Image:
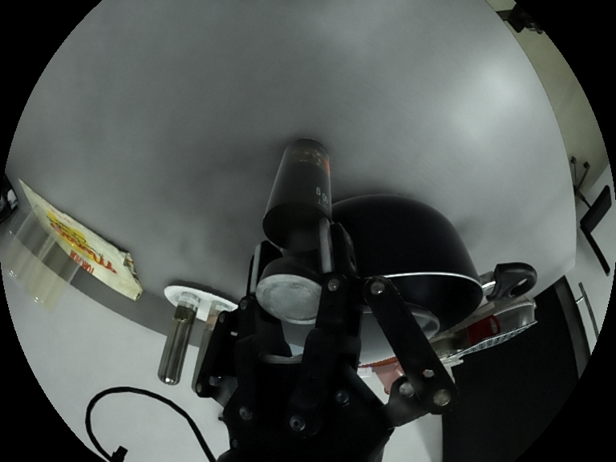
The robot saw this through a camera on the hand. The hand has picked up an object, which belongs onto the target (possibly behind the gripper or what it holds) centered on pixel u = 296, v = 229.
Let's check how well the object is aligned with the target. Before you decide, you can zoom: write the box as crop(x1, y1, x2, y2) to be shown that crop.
crop(240, 160, 430, 350)
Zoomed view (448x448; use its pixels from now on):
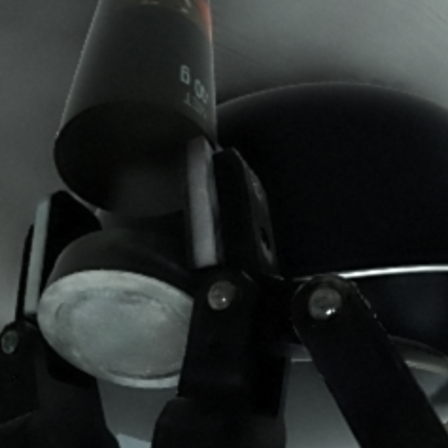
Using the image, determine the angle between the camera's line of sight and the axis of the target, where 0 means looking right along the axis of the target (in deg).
46.7 degrees
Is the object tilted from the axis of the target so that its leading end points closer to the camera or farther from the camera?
Farther
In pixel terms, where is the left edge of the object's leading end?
(53, 275)
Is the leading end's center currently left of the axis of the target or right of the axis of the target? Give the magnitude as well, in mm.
Right, 4.4 mm
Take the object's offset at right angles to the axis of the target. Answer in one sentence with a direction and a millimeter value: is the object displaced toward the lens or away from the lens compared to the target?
It is displaced 14.0 mm away from the lens.
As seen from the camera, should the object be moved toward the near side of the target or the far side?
near
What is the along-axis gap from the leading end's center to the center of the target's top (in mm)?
27.7 mm
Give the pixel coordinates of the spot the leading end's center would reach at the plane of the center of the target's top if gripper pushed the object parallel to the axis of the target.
(146, 202)
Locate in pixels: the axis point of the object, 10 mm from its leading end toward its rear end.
(128, 328)
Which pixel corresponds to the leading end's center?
(137, 295)
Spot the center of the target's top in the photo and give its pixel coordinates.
(133, 164)
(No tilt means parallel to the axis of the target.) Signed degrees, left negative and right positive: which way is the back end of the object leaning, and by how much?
-7.9°
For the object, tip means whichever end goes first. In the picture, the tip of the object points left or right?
right
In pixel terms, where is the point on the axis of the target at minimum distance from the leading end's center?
(121, 261)
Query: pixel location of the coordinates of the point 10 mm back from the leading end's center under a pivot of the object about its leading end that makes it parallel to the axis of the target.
(134, 334)
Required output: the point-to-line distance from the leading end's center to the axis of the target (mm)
14.6 mm
